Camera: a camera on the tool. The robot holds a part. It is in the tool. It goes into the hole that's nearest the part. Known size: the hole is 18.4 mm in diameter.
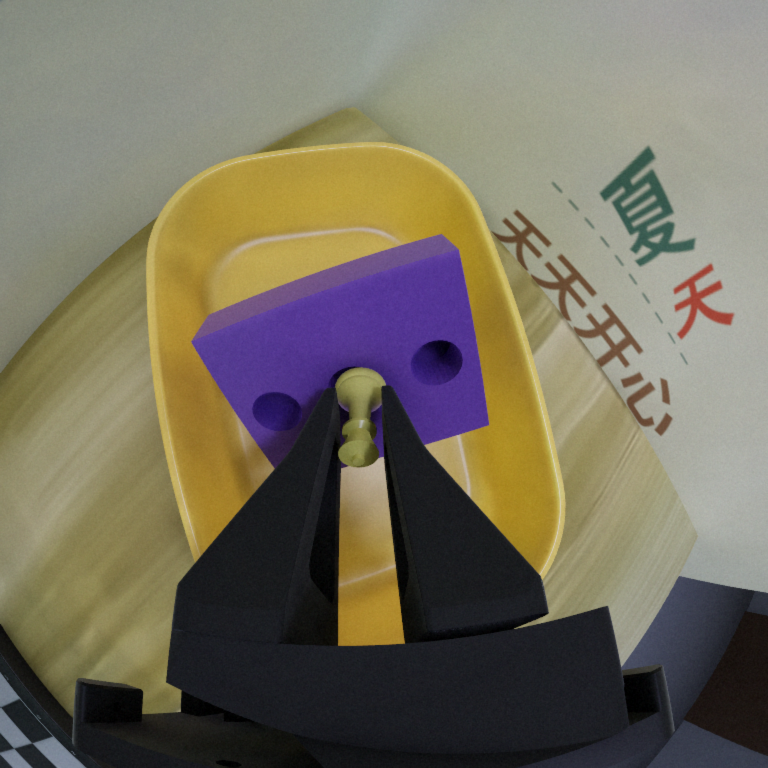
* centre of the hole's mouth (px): (354, 388)
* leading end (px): (360, 387)
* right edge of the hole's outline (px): (380, 386)
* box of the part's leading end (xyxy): [335, 366, 386, 407]
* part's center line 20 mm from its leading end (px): (360, 427)
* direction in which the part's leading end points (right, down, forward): [-0.05, -0.59, 0.81]
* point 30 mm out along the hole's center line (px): (359, 450)
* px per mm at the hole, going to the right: 2.9
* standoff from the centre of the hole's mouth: 0.2 cm
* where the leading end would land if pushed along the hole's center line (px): (360, 384)
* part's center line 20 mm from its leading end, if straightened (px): (364, 426)
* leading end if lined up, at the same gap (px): (354, 392)
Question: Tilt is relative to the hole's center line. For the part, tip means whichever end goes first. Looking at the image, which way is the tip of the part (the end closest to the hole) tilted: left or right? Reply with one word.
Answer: right
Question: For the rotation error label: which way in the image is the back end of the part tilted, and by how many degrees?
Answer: Left, 3°
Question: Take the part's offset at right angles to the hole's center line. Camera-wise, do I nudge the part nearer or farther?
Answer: farther
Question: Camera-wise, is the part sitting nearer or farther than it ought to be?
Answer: nearer
